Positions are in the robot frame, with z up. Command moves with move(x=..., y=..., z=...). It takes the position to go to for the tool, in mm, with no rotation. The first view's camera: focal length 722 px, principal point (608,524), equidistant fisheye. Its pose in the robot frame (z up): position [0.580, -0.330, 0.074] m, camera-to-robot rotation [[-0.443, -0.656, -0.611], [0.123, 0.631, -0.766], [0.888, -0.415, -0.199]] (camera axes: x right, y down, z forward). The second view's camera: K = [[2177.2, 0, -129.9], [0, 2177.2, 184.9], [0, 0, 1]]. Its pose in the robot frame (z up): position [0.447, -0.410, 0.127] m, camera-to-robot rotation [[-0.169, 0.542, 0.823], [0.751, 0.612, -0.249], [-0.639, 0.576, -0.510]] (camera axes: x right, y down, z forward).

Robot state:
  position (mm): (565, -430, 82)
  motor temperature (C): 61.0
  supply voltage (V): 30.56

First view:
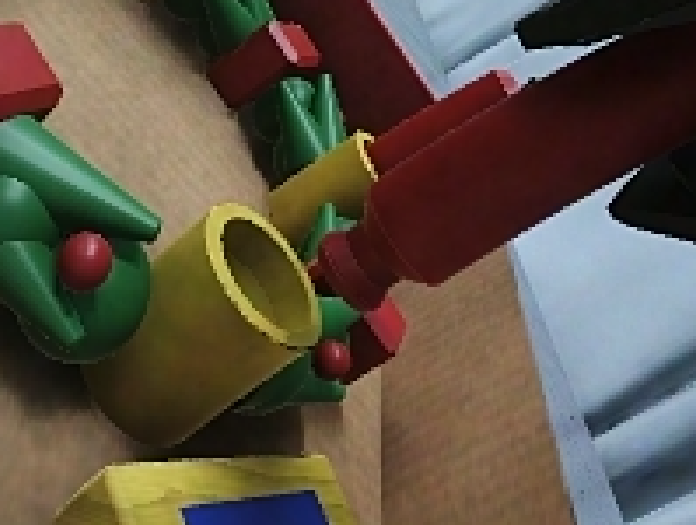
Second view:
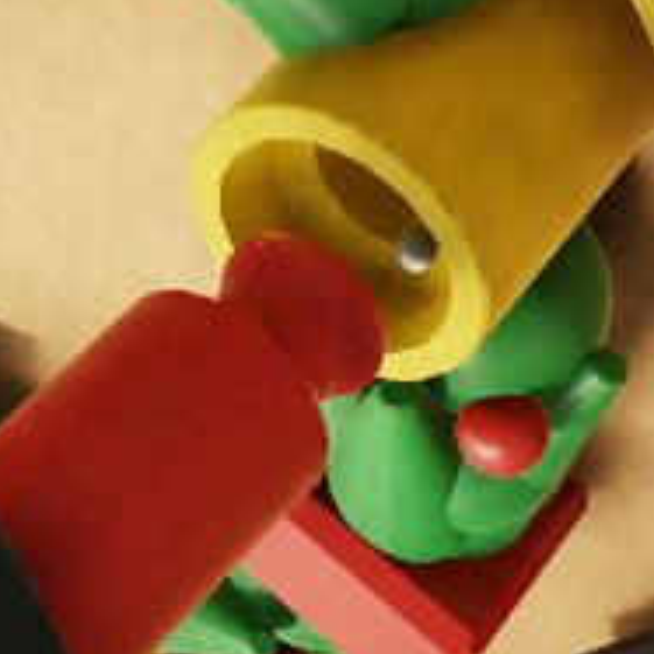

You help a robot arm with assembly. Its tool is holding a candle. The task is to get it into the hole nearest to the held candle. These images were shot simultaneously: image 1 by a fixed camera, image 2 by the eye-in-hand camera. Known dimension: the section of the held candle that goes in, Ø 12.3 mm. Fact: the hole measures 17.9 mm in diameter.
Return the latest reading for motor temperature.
61.0 C
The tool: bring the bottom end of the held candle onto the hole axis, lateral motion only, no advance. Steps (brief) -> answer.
Now at (565, -430, 82)
Move by (6, -2, 0)
x: 565 + 6 = 571
y: -430 - 2 = -432
z: 82 + 0 = 82
Answer: move(x=571, y=-432, z=82)
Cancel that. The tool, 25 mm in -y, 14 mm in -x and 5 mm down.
move(x=551, y=-455, z=77)
